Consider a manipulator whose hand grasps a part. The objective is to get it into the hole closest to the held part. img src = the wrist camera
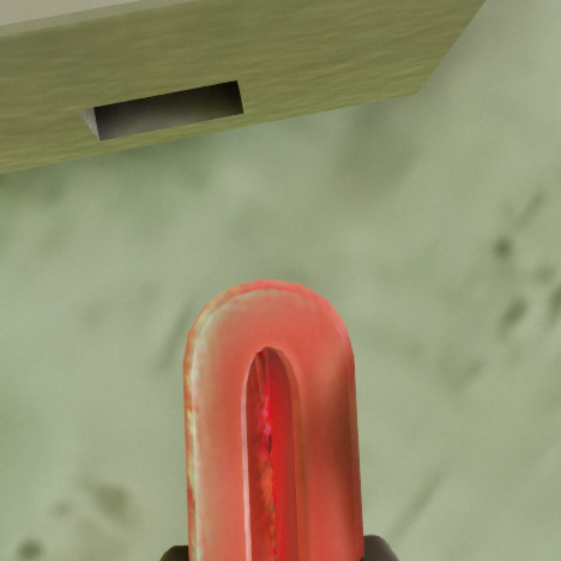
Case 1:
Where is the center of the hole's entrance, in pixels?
(167, 112)
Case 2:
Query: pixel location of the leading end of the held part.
(264, 281)
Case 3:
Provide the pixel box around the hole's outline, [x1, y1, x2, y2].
[76, 78, 244, 141]
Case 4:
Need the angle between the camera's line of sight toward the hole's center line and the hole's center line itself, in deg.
77.4°
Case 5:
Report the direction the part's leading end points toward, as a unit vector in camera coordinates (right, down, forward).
[-0.05, -0.99, 0.12]
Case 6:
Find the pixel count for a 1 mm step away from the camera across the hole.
1.9
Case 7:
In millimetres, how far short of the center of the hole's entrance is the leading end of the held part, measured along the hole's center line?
21.5 mm
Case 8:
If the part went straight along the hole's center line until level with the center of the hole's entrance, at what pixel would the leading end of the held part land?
(225, 88)
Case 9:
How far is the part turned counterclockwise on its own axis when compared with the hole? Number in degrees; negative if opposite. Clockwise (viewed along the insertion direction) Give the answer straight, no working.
0.4
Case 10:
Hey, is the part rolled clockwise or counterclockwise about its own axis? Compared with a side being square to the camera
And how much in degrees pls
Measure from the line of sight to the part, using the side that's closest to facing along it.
Clockwise, 0.9°
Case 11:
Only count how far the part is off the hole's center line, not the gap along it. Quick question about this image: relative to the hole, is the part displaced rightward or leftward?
It's displaced rightward.
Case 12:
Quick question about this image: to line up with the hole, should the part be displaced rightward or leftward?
It should be displaced leftward.
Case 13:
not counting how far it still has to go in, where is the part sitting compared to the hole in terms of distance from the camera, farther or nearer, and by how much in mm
nearer, 6.0 mm
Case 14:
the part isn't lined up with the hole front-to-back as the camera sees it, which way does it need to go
back, away from the camera
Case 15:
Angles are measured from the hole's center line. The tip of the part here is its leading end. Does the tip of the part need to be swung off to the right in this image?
No.
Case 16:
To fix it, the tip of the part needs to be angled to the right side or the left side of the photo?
It needs to be angled to the left side.
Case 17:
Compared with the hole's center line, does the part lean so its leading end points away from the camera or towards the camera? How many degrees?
Towards, 0.8°
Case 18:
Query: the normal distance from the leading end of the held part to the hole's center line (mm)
9.1 mm
